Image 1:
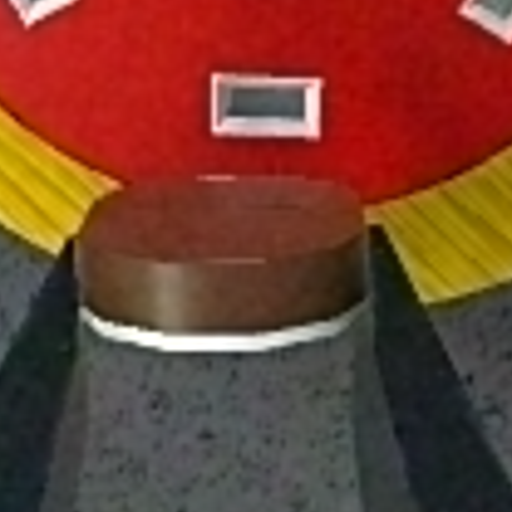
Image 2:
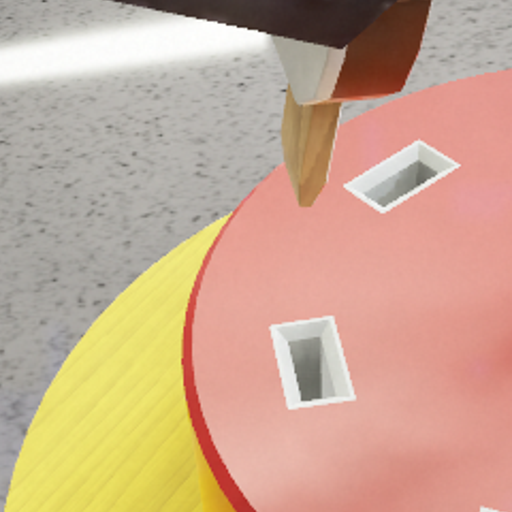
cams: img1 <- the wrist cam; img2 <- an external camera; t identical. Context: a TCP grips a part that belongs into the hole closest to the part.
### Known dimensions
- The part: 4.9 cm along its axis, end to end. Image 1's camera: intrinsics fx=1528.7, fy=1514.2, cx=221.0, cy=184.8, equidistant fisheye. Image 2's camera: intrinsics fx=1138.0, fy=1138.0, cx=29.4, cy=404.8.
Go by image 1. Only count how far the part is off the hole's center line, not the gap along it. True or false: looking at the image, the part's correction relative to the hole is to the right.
True

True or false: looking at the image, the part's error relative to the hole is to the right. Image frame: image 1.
False

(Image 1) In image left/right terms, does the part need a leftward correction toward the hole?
No

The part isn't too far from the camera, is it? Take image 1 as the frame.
Yes, it is.

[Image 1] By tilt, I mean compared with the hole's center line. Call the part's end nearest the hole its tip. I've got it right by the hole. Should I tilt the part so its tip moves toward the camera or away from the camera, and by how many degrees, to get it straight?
Tip toward the camera, 9°

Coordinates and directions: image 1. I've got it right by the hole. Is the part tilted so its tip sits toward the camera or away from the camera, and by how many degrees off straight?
Tip away from the camera, 9°

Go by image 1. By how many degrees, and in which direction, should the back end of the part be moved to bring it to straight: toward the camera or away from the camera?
9°, away from the camera
